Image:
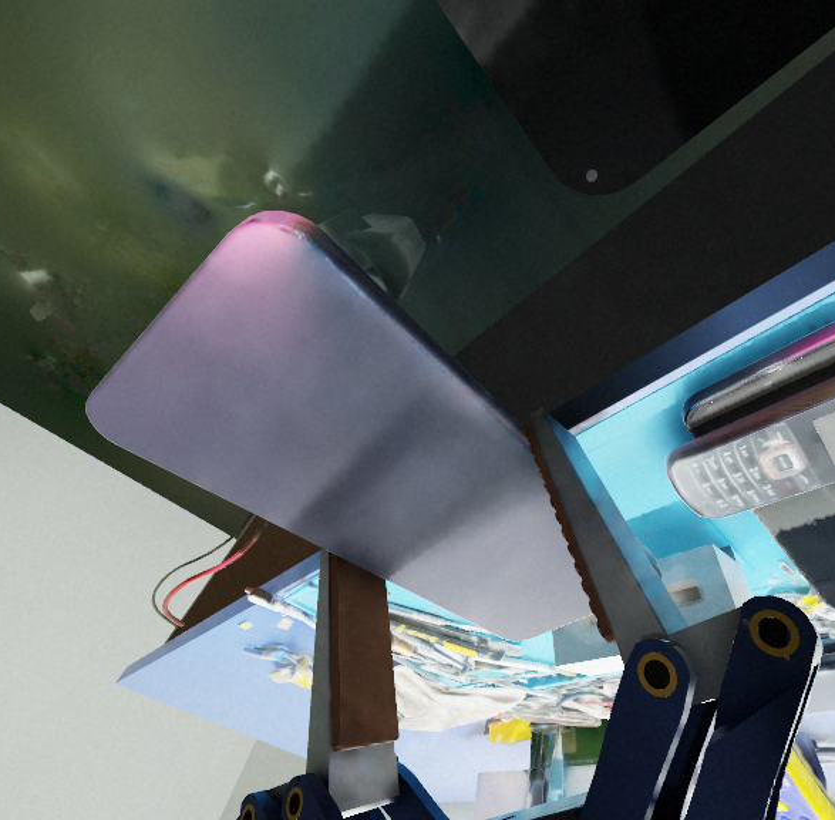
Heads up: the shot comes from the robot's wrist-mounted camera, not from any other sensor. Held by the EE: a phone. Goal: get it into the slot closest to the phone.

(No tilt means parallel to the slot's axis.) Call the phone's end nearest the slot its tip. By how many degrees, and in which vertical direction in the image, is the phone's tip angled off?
7° down
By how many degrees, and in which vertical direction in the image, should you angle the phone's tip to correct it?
7° up
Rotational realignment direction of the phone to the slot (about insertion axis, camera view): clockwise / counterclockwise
clockwise
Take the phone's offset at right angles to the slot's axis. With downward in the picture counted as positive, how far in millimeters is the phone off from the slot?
+9.2 mm
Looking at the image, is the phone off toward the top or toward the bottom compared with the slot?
It's off toward the bottom of the image.
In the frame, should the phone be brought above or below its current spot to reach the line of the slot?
Above
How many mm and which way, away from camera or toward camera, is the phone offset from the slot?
21.6 mm toward the camera.
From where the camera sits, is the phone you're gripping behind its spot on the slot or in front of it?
In front
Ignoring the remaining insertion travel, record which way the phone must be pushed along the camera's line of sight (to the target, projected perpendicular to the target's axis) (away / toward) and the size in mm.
Away, 21.6 mm
